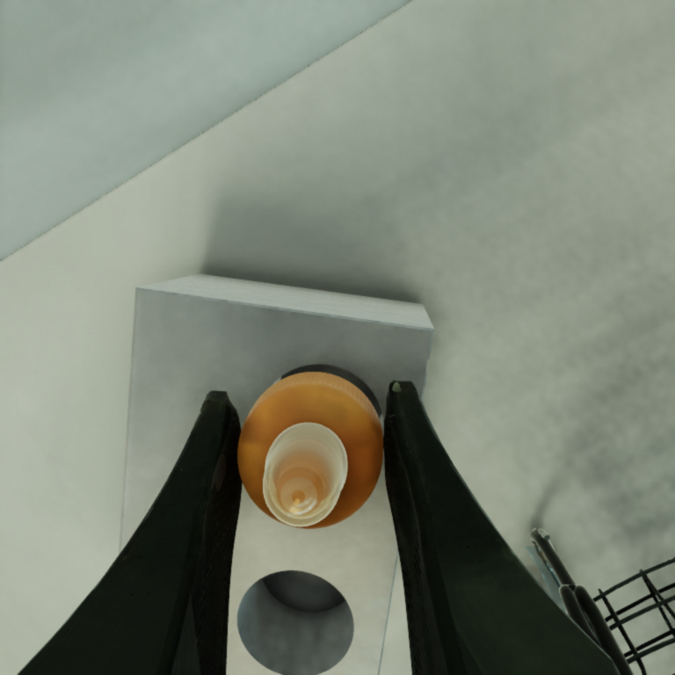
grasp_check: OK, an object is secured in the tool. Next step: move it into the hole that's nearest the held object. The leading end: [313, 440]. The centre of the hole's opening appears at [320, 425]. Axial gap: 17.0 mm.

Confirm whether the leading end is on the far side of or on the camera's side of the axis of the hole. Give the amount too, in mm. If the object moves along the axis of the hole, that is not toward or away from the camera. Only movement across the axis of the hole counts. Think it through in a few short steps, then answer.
Leading end at [313, 440], hole at [320, 425]
Gap along the axis ≈ 17.0 mm
Pushed straight in, it lands at [321, 418]
Its miss has a component of 7.1 px towards the camera
Scale that way ≈ 3.61 px/mm
Offset = 7.1 / 3.61 = 2.0 mm
Answer: 2.0 mm to the camera's side
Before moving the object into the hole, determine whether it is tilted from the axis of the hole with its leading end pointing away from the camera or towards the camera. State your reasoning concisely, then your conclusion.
If it were straight, the object would be seen about 21° from end-on
It's seen about 8° from end-on
Its tail end leans 21 - 8 = 13° towards the camera, so its leading end points away from the camera
Answer: away
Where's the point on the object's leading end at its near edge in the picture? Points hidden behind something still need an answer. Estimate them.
[337, 375]
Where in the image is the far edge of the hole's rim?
[300, 481]
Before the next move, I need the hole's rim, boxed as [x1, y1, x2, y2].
[258, 364, 383, 485]
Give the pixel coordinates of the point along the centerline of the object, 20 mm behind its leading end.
[307, 454]
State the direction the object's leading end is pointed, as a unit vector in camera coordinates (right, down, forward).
[0.02, 0.04, 1.00]
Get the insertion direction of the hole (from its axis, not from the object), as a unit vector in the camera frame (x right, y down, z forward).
[0.09, -0.17, 0.98]
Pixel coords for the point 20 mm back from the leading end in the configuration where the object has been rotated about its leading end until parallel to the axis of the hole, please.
[301, 474]
